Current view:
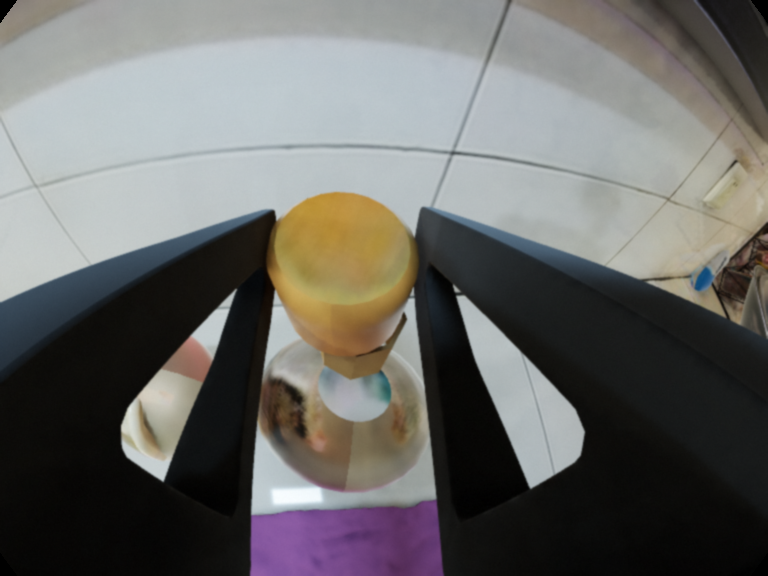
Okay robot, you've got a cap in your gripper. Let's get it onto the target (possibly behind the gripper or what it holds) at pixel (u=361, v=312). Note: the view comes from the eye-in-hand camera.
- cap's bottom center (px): [344, 299]
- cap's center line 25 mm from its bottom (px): [349, 251]
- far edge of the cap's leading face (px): [354, 250]
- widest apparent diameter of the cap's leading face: 117 px
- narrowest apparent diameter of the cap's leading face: 106 px
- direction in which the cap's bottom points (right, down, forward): [-0.15, 0.44, 0.88]
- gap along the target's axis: 7.6 mm
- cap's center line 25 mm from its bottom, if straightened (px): [351, 243]
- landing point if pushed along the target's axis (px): [342, 311]

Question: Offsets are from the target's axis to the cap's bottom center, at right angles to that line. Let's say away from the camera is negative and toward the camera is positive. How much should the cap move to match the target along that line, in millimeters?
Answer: -0.7 mm

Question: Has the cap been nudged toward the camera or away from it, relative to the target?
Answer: Toward it

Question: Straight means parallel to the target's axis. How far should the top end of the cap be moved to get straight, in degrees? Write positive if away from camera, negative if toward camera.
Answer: +5.2°

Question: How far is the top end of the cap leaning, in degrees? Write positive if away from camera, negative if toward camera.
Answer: -5.2°
